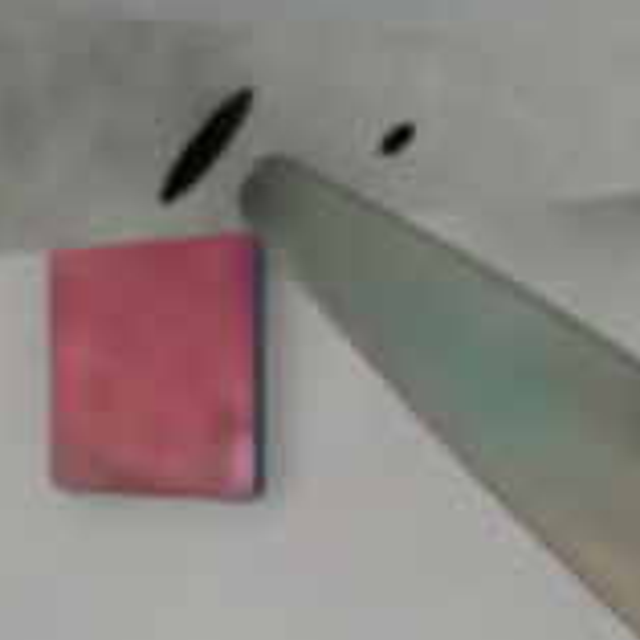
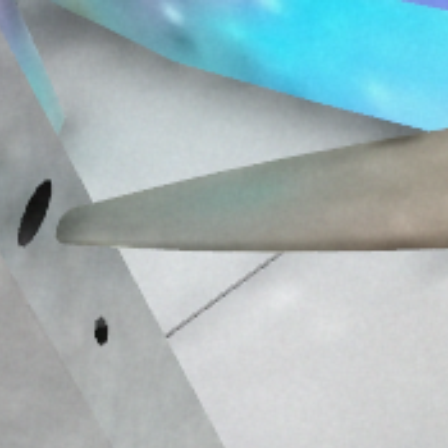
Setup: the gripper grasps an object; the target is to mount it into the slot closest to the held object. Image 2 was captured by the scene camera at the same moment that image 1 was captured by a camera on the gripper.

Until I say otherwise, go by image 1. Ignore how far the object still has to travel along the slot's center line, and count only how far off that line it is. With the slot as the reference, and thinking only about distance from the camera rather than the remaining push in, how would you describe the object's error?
Further from the camera than the target
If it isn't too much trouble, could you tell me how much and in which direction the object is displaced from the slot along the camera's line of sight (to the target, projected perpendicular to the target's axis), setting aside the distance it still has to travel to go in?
2.3 mm away from the camera
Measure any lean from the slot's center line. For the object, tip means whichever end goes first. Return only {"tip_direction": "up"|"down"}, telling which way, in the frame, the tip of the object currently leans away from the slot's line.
{"tip_direction": "down"}
